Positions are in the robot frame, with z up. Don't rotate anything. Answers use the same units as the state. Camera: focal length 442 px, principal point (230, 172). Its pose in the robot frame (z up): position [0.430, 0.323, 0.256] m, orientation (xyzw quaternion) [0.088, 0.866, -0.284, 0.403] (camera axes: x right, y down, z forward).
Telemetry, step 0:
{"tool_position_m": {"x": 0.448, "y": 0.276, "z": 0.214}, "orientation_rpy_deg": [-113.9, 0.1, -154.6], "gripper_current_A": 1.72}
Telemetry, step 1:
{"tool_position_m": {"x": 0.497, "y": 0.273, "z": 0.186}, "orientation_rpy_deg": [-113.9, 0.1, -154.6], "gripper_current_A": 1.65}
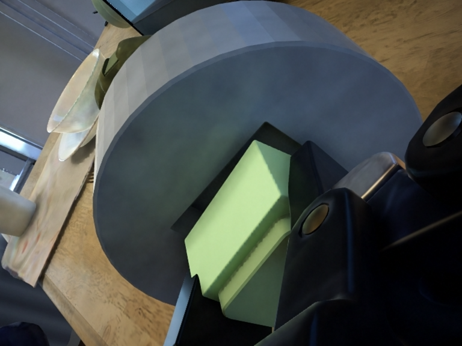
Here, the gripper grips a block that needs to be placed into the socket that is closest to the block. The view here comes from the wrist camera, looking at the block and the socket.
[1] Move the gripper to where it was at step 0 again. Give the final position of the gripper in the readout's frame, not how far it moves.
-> {"x": 0.448, "y": 0.276, "z": 0.214}
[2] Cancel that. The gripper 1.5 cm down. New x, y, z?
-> {"x": 0.497, "y": 0.273, "z": 0.171}
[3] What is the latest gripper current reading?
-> 1.65 A
